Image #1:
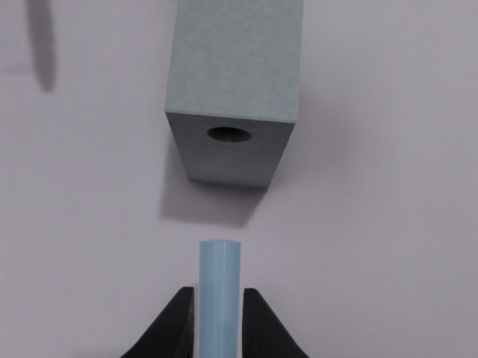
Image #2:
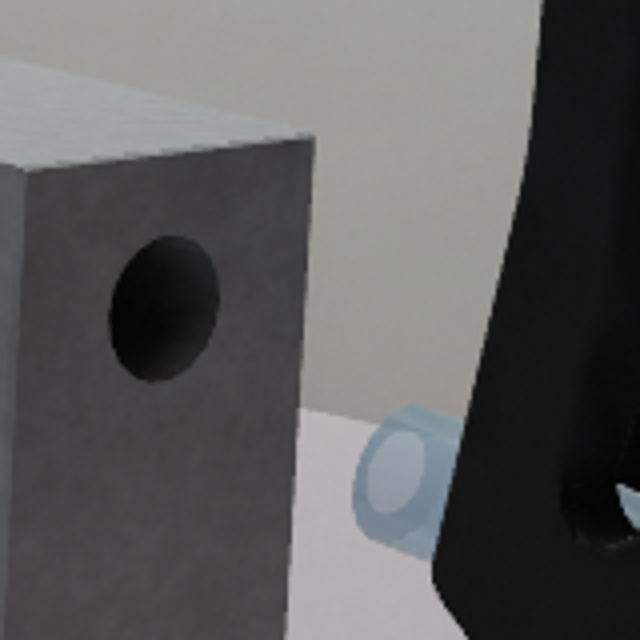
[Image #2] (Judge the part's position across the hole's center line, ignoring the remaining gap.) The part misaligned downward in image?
Yes
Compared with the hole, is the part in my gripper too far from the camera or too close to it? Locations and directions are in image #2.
It's too far from the camera.
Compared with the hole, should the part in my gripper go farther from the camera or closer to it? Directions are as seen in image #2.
It should go closer to the camera.
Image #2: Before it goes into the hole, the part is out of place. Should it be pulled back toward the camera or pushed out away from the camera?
Pulled back
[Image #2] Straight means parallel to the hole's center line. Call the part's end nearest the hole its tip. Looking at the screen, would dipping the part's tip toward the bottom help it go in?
Yes
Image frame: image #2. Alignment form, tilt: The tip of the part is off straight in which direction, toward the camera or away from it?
The tip is off straight by 6° toward the camera.
